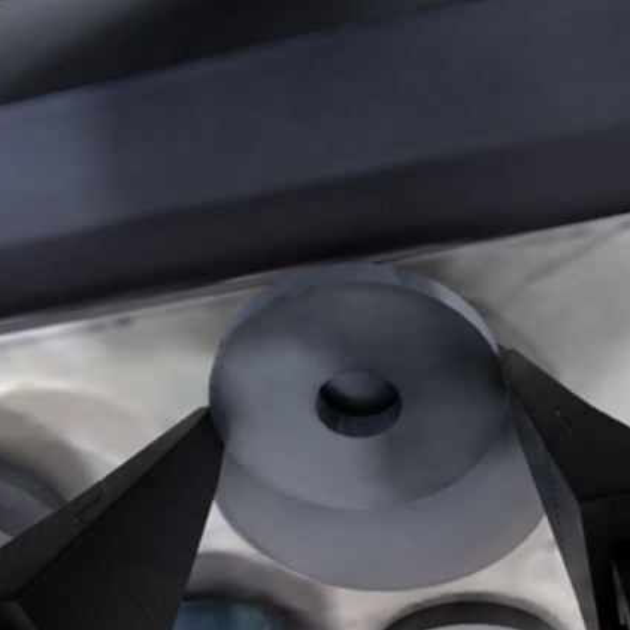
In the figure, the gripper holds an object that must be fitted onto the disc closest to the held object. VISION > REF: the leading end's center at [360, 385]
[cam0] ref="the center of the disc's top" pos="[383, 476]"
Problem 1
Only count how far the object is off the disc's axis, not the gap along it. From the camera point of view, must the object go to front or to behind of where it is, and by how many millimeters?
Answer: To behind, 33.5 mm
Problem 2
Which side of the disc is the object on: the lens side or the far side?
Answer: the lens side
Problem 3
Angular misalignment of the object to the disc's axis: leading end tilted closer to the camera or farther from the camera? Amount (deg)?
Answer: Closer, 1 deg
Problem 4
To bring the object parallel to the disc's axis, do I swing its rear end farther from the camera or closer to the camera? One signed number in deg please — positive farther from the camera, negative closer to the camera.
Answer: -1
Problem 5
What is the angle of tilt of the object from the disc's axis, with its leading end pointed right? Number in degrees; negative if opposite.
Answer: -1
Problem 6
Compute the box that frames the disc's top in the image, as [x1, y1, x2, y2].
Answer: [205, 332, 557, 590]
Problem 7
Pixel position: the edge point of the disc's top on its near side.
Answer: [394, 330]
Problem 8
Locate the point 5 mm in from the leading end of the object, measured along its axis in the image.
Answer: [359, 398]
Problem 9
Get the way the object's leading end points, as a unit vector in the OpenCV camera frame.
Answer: [-0.02, -0.46, 0.89]
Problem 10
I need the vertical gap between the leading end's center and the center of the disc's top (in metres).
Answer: 0.0017 m
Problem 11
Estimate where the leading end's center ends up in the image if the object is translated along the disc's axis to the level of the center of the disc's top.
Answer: [360, 380]
